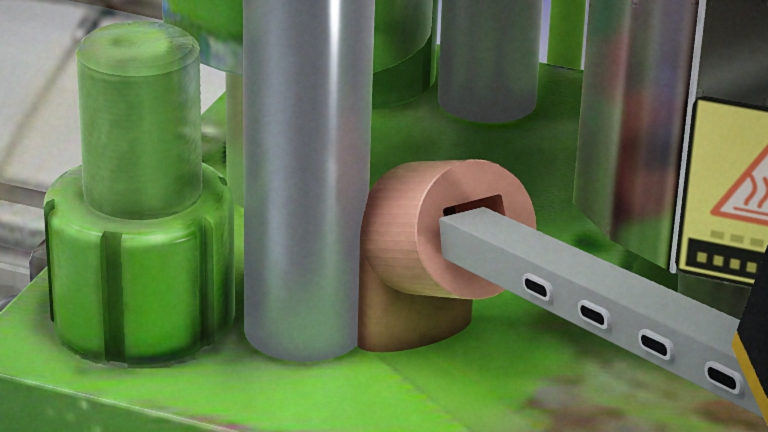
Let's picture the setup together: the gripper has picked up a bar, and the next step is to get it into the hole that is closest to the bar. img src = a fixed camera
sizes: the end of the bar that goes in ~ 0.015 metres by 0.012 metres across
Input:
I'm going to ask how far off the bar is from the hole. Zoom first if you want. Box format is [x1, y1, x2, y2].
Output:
[400, 150, 600, 350]
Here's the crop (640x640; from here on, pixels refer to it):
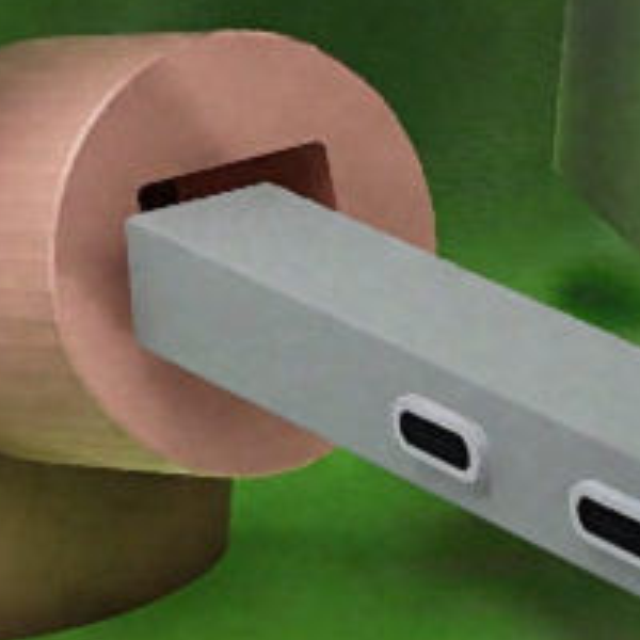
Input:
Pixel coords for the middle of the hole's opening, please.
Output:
(248, 254)
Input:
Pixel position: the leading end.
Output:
(200, 262)
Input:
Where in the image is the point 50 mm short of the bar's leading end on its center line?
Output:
(512, 408)
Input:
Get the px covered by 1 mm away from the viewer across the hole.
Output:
9.8
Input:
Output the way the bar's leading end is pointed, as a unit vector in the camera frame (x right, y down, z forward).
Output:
[-0.47, -0.23, 0.85]
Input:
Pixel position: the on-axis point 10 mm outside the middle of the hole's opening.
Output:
(305, 255)
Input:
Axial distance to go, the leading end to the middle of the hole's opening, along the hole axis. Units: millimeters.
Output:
2.2 mm
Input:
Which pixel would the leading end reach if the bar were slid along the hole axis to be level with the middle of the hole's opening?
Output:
(188, 261)
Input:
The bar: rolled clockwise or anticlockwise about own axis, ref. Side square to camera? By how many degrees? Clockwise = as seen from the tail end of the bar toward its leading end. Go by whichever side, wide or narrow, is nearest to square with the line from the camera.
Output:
anticlockwise, 34 degrees
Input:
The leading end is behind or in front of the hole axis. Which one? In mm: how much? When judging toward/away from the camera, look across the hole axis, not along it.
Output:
in front, 6.0 mm
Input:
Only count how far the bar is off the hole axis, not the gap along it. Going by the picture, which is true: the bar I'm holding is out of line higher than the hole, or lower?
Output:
lower
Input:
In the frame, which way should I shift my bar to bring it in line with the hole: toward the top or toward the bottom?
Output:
top
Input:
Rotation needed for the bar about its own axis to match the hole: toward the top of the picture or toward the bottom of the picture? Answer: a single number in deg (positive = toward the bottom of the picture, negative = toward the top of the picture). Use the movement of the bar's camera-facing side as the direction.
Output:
0
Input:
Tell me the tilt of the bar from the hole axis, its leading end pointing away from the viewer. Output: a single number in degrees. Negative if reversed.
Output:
-2
